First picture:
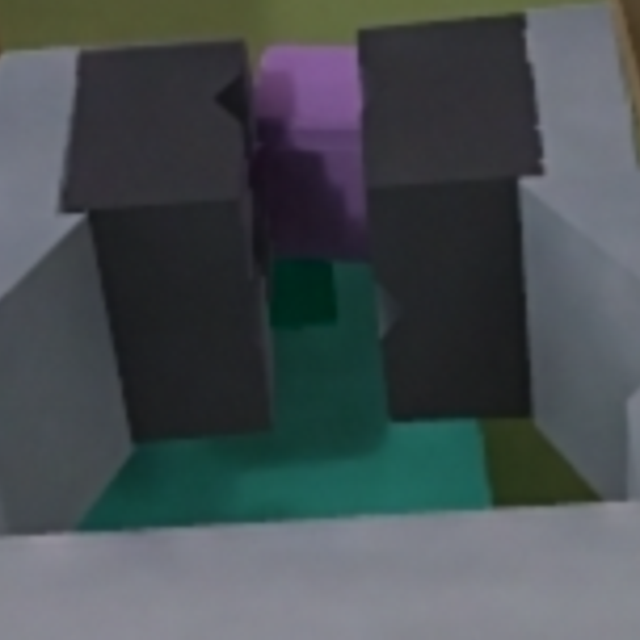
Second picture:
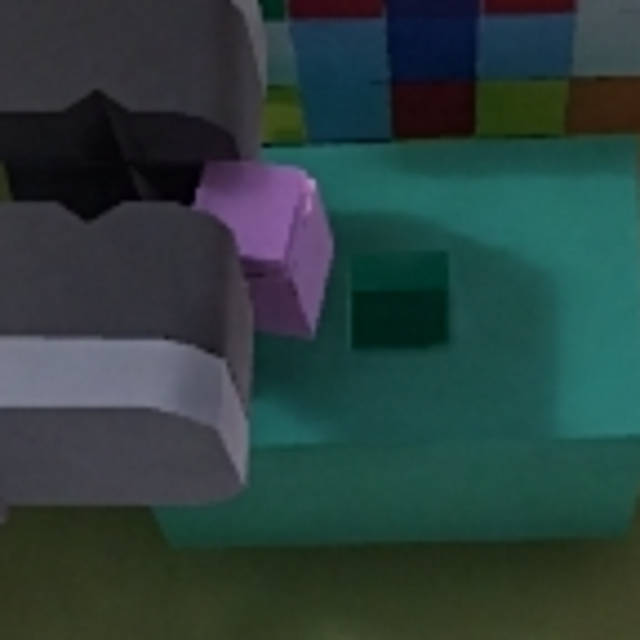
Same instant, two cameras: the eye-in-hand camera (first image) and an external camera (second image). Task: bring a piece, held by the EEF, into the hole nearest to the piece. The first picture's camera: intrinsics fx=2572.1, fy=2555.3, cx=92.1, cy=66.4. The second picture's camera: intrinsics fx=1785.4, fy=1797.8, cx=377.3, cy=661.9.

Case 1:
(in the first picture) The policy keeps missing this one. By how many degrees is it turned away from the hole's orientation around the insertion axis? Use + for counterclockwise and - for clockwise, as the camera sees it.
-12°
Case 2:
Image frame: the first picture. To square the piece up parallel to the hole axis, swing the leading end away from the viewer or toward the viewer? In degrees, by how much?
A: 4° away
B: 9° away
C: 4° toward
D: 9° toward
C
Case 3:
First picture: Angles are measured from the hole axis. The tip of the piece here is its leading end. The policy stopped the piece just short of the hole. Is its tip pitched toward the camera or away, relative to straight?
Its tip is pitched away from the camera.
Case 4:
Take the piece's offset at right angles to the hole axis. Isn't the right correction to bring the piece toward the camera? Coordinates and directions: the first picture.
No
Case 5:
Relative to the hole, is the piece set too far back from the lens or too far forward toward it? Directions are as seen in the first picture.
Too far forward toward the lens, 9.0 mm.
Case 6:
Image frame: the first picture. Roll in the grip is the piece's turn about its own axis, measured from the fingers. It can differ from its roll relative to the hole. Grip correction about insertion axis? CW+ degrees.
-9°
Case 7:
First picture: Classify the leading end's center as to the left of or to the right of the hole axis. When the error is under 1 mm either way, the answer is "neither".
Right
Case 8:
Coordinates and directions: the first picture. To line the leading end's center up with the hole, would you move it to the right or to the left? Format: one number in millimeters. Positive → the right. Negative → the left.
-4.4
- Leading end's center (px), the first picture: [332, 219]
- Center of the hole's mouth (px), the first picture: [272, 290]
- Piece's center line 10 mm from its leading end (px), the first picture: [318, 99]
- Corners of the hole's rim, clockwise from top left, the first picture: [210, 257], [330, 245], [338, 324], [213, 336]
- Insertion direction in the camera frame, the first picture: [0.14, 0.81, 0.57]
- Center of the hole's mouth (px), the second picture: [397, 299]
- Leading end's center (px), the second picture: [274, 285]
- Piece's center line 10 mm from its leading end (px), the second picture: [248, 219]
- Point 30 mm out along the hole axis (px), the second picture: [384, 96]
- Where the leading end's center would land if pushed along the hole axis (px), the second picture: [289, 356]
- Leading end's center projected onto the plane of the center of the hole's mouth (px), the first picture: [349, 371]
